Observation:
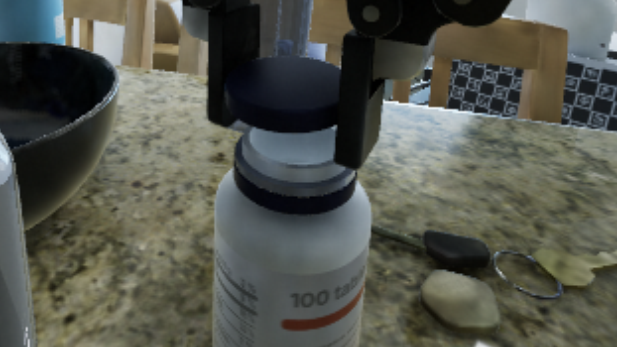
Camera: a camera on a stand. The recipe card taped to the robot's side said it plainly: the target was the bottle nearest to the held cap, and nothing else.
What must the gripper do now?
Swing the held cap's back end 4 degrees away from the camera, pivoting on its leading end. Move the held cap 2.8 mm right. Then slide it straight on.
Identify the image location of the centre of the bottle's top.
(295, 138)
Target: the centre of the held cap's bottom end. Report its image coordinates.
(289, 98)
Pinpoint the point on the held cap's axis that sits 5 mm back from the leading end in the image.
(289, 83)
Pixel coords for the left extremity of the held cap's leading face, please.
(226, 95)
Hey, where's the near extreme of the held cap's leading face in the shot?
(286, 134)
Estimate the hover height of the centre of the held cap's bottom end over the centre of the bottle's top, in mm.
13.0
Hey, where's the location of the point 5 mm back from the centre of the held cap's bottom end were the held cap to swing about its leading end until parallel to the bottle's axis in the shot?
(289, 83)
